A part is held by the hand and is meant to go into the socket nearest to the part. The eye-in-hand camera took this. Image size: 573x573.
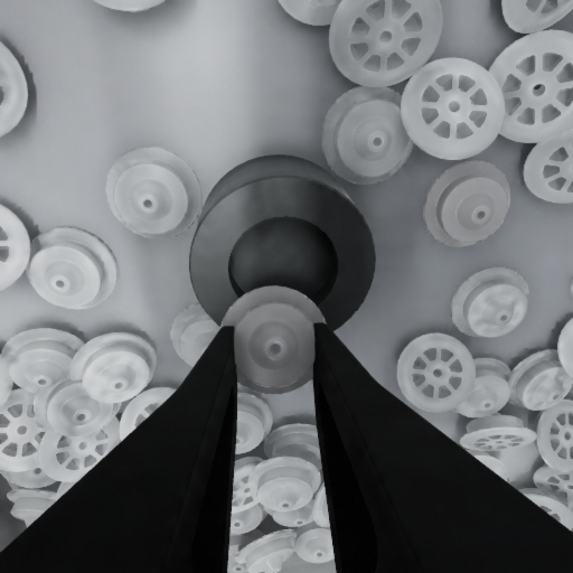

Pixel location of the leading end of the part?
(273, 339)

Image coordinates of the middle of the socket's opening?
(283, 269)

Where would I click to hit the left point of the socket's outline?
(228, 275)

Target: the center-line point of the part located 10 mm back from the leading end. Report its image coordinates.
(275, 347)

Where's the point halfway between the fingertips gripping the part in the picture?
(274, 342)

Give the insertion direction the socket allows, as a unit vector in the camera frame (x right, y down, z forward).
[-0.07, -0.44, 0.90]

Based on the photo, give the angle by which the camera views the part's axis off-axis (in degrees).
10.7

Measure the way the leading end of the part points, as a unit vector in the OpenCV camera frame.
[-0.05, -0.07, 1.00]

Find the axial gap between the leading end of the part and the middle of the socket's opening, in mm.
11

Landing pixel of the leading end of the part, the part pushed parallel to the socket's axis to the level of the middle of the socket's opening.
(272, 319)

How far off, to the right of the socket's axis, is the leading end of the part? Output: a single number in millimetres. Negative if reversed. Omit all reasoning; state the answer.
-5

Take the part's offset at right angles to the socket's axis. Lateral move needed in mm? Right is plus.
5 mm

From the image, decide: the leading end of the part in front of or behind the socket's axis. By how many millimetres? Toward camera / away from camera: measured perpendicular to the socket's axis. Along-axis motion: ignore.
15 mm behind

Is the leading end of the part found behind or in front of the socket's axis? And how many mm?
15 mm behind

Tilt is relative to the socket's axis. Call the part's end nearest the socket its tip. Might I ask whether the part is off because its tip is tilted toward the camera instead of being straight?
No

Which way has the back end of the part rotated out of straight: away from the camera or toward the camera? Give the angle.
Toward the camera, 21.9°

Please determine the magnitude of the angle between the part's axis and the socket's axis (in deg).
22.0
